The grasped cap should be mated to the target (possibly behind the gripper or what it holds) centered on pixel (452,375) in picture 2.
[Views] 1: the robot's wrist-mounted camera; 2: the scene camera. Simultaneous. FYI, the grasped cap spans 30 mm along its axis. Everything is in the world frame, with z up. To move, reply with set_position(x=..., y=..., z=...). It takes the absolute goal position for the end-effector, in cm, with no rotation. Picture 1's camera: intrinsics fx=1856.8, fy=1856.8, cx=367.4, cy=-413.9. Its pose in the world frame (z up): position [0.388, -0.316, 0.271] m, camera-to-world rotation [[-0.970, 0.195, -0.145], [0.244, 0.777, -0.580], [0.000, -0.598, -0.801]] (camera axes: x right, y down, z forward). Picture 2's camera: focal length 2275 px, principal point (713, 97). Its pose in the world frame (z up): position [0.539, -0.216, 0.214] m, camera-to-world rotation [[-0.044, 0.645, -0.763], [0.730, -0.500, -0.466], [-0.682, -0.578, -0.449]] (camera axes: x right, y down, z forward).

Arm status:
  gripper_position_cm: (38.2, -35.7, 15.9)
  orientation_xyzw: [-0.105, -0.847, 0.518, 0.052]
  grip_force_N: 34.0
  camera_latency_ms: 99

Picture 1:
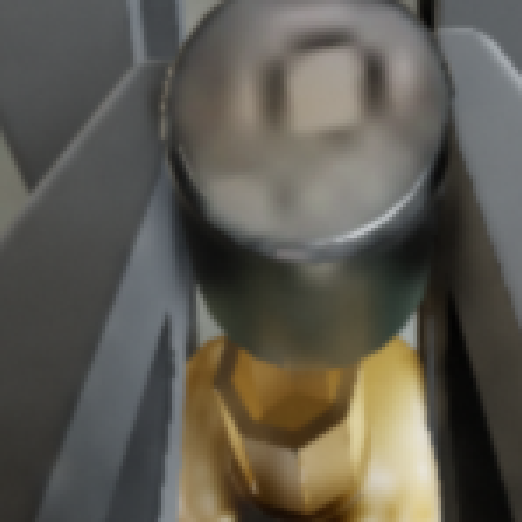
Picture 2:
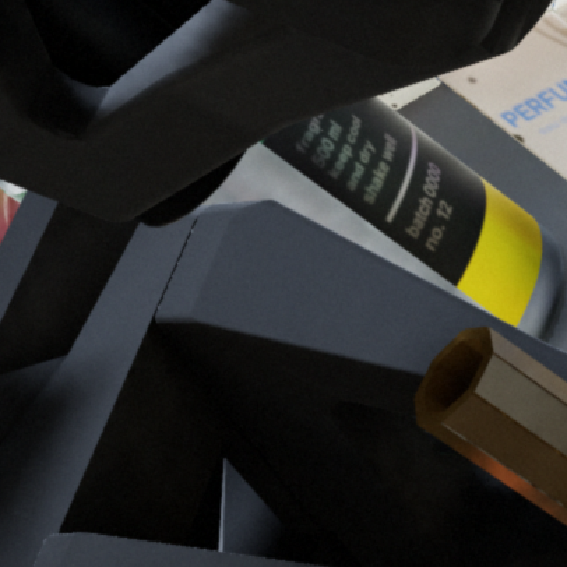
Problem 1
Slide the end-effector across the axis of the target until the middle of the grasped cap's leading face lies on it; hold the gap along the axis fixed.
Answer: set_position(x=38.5, y=-35.8, z=15.9)
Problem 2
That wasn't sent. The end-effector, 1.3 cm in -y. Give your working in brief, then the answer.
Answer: Now at (38.2, -35.7, 15.9)
Move by (0.0, -1.3, 0.0)
x: 38.2 + 0.0 = 38.2
y: -35.7 - 1.3 = -37.0
z: 15.9 + 0.0 = 15.9
Final answer: set_position(x=38.2, y=-37.0, z=15.9)
